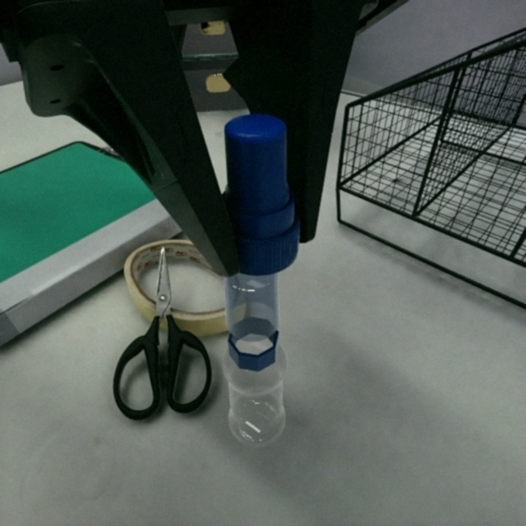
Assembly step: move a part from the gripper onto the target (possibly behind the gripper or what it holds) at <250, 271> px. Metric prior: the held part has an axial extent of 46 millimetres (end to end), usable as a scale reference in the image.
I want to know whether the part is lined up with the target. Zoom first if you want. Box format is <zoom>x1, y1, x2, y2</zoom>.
<zoom>170, 50, 420, 300</zoom>
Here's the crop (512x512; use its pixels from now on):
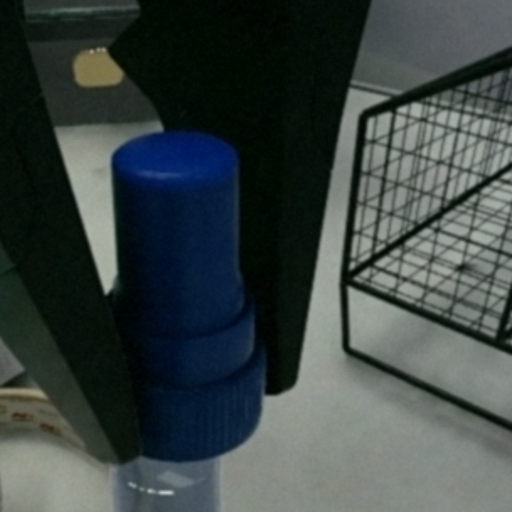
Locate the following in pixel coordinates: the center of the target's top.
[165, 453]
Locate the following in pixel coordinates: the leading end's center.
[181, 409]
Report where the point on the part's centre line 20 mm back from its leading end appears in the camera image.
[178, 310]
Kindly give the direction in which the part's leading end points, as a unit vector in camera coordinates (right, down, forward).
[0.02, 0.76, 0.65]
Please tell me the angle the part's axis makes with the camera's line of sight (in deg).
51
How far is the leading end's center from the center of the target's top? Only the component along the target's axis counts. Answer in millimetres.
10.6 mm
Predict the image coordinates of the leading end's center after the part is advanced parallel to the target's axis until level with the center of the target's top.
[183, 454]
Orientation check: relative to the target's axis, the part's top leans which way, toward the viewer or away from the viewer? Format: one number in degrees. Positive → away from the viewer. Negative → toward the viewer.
1
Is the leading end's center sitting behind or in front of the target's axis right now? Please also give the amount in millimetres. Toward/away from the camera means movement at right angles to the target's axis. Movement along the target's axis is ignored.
0.4 mm in front
